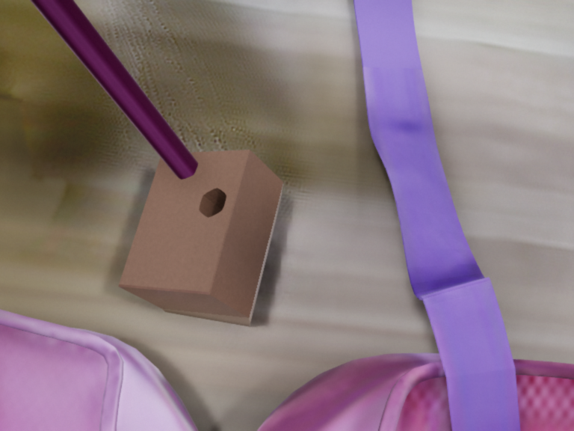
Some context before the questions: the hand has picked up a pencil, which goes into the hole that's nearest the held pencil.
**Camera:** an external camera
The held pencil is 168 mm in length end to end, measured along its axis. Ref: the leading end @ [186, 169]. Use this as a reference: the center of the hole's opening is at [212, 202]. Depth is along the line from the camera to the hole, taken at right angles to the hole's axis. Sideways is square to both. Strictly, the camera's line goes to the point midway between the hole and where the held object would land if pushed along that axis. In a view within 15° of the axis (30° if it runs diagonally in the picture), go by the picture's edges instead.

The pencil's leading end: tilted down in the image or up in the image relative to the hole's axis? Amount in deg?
down, 9 degrees
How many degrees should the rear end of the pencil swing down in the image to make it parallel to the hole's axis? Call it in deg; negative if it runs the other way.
9
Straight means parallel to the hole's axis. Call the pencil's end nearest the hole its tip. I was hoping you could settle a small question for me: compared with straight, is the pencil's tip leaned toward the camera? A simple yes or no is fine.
No
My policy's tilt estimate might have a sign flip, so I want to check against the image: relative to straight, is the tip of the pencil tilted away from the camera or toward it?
The tip is tilted away from the camera.
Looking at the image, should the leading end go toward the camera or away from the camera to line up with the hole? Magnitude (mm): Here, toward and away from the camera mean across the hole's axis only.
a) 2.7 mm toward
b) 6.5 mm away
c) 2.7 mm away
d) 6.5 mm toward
d
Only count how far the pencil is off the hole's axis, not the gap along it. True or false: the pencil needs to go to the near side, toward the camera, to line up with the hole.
True
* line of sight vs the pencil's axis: 46 degrees
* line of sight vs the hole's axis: 44 degrees
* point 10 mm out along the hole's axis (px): [194, 188]
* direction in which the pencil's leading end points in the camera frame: [0.34, 0.52, 0.78]
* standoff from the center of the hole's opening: 11.5 mm
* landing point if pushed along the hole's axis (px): [207, 185]
